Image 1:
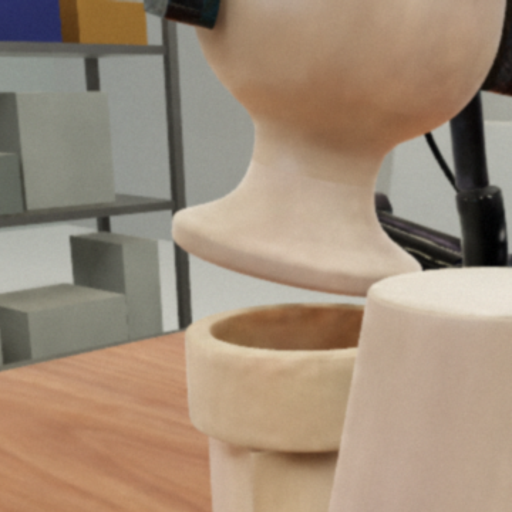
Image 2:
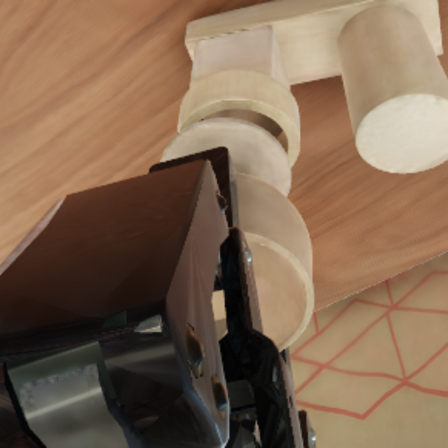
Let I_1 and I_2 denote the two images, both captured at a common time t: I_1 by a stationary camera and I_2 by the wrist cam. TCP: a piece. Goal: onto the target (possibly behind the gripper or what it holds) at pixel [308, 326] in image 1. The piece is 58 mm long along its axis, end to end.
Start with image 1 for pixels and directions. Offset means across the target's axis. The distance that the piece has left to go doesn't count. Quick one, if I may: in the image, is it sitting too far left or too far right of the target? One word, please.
left
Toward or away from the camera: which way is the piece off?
Away from the camera
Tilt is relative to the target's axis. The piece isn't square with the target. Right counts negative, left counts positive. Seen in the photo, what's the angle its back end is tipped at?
-13°
